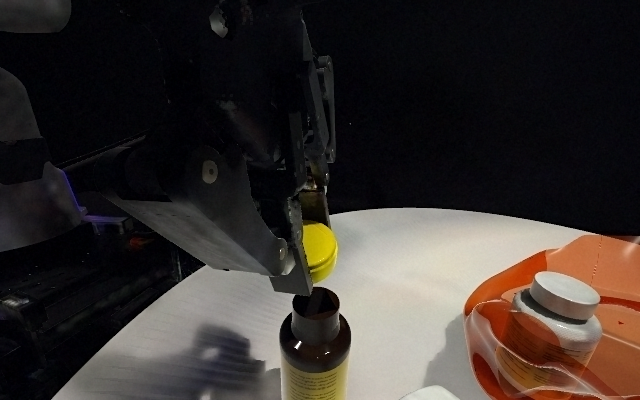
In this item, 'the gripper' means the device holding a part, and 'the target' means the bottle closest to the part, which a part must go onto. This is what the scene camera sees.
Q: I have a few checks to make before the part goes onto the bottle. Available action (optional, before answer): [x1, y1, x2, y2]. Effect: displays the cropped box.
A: [230, 200, 390, 360]
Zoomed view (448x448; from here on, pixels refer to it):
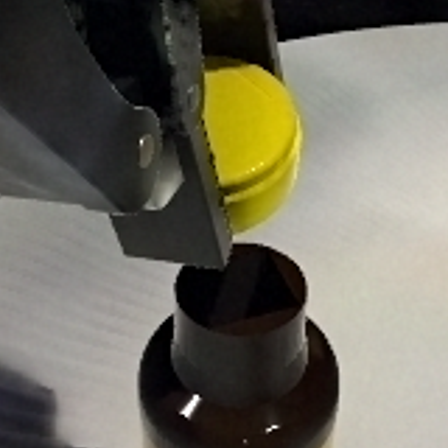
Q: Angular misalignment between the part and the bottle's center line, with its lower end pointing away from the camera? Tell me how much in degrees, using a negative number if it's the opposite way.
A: 15
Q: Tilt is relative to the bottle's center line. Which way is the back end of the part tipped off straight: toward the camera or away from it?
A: The back end is tipped toward the camera.
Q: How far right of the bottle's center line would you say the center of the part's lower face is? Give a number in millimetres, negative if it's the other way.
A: -8
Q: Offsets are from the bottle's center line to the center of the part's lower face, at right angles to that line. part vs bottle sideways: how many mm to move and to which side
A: 8 mm, right
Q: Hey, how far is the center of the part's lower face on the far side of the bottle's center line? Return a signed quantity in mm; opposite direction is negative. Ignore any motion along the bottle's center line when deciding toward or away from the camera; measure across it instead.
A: -1
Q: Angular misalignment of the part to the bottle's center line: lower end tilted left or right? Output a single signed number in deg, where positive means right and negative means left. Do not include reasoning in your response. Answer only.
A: 2
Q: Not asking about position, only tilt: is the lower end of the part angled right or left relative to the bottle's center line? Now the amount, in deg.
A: 2 degrees right
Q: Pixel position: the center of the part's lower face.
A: [206, 162]
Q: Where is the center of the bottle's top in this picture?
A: [241, 285]
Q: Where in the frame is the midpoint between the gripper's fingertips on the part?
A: [212, 169]
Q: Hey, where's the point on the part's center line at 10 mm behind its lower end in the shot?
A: [204, 130]
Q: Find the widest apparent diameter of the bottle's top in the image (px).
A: 133
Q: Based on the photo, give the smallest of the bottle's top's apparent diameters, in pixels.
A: 94
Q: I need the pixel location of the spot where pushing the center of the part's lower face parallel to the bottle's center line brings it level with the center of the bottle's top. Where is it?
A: [205, 289]
